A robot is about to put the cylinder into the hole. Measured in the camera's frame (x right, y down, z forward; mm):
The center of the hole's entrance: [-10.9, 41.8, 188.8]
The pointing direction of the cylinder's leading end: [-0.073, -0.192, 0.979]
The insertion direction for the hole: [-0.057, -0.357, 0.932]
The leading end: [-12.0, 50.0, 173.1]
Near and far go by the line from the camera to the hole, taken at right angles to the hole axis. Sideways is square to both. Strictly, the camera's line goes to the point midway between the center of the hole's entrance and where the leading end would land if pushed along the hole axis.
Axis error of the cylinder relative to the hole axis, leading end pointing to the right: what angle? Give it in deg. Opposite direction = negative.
-1

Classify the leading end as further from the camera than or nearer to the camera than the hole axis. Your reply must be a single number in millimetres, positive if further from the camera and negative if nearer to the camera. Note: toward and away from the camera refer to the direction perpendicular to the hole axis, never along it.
+2.0

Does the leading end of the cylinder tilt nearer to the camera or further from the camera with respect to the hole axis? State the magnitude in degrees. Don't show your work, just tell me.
further, 10°

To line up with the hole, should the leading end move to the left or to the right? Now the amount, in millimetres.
right, 2.0 mm
